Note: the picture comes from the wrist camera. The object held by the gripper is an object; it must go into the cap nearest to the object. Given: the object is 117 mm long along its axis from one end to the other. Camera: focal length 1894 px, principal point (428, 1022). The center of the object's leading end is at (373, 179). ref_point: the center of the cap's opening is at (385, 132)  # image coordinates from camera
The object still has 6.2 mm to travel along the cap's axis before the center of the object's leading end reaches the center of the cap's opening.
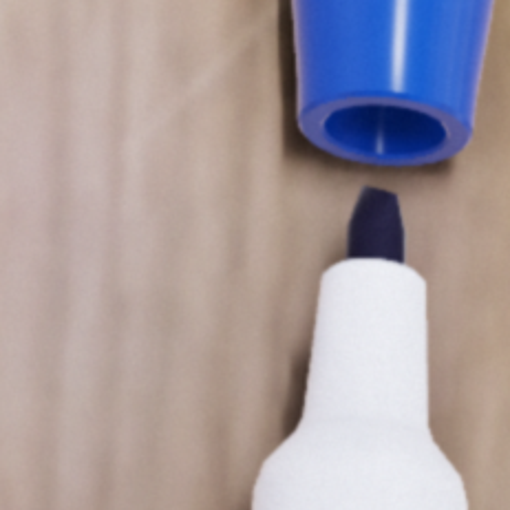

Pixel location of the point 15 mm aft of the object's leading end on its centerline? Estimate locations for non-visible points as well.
(362, 356)
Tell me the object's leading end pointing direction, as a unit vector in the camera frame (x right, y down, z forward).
[0.06, -1.00, 0.01]
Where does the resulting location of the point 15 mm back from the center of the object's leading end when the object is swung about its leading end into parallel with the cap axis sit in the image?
(363, 359)
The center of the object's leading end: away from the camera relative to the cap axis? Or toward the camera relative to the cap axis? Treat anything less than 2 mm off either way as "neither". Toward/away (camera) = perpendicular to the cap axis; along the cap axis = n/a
toward
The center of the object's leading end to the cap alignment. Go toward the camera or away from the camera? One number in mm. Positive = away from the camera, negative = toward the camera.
6
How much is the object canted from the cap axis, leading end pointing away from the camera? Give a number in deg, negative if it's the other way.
3.7
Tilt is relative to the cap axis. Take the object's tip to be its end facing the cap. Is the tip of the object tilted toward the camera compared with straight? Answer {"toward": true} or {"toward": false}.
{"toward": false}
